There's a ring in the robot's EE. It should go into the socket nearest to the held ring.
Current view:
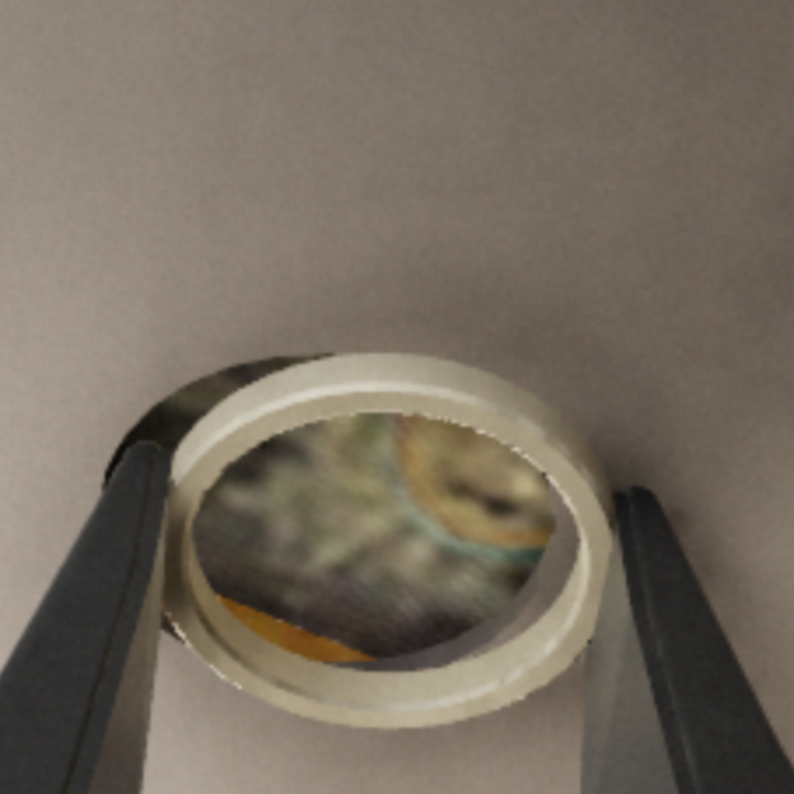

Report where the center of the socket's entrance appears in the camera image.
(326, 529)

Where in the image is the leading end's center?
(386, 532)

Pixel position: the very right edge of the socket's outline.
(555, 544)

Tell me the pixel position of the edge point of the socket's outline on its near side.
(336, 353)

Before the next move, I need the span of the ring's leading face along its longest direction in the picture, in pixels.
461

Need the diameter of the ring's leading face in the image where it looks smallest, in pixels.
342

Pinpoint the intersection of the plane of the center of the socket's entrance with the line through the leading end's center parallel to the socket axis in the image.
(387, 513)

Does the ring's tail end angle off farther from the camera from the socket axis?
No

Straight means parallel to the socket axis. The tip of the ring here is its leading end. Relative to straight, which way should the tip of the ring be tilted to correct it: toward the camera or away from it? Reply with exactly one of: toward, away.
toward

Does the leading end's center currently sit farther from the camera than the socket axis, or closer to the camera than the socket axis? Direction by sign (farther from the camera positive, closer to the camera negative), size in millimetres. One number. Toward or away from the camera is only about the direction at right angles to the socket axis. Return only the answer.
-2

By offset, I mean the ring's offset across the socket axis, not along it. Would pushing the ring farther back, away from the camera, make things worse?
No

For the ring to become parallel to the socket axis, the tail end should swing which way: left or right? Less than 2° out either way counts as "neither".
neither
